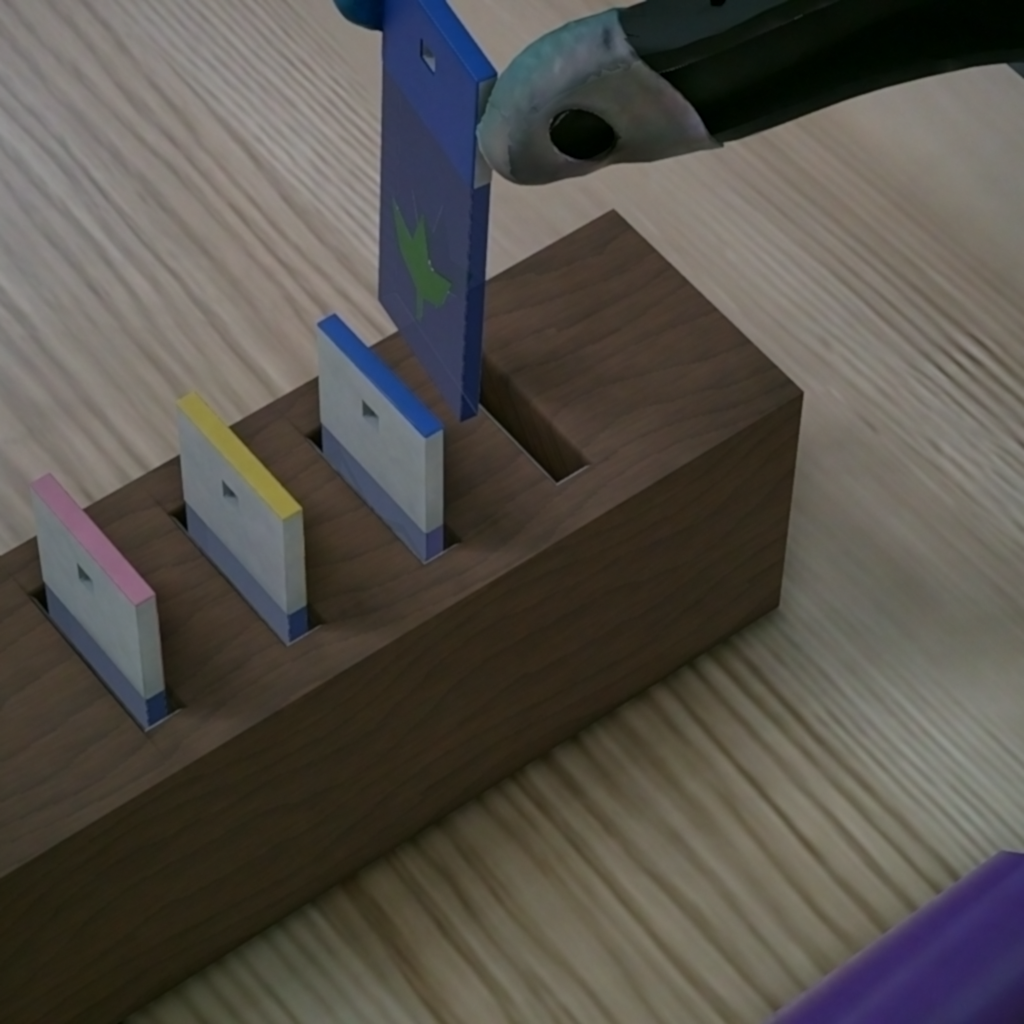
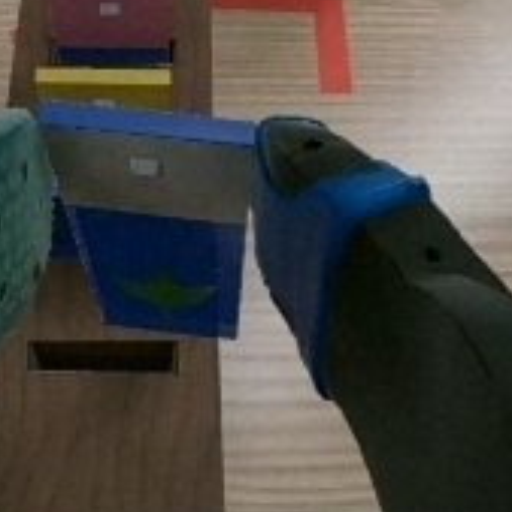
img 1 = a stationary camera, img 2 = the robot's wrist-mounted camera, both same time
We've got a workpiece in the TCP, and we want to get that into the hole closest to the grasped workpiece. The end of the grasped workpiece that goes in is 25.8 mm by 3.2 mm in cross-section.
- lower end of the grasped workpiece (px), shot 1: (427, 357)
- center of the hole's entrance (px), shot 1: (513, 411)
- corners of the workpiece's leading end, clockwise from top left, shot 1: (376, 299), (395, 292), (479, 415), (460, 423)
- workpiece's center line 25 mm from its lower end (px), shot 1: (431, 251)
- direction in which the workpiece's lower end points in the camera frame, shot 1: [-0.04, 0.57, 0.82]
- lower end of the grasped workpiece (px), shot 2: (171, 325)
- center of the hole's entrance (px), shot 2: (101, 357)
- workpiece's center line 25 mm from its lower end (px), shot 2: (165, 279)
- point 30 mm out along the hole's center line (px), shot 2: (90, 308)
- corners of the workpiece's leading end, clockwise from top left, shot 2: (106, 309), (239, 325), (237, 341), (104, 325)
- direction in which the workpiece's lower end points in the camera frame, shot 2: [-0.06, 0.52, 0.85]
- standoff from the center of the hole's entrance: 3 mm
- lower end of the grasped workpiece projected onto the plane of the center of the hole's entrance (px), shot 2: (171, 330)
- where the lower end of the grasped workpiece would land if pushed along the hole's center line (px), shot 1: (427, 371)
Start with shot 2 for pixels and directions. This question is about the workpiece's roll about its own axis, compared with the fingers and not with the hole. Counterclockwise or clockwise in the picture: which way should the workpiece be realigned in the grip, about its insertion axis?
counterclockwise
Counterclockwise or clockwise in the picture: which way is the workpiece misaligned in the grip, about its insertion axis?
clockwise
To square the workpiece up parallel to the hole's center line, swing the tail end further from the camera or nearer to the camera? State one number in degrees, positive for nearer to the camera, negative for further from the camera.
1
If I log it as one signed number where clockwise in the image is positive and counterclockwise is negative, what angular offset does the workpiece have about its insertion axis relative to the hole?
8°
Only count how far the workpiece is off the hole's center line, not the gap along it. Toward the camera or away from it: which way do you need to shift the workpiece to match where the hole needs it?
Toward
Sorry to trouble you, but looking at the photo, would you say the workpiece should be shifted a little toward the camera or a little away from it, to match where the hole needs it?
toward
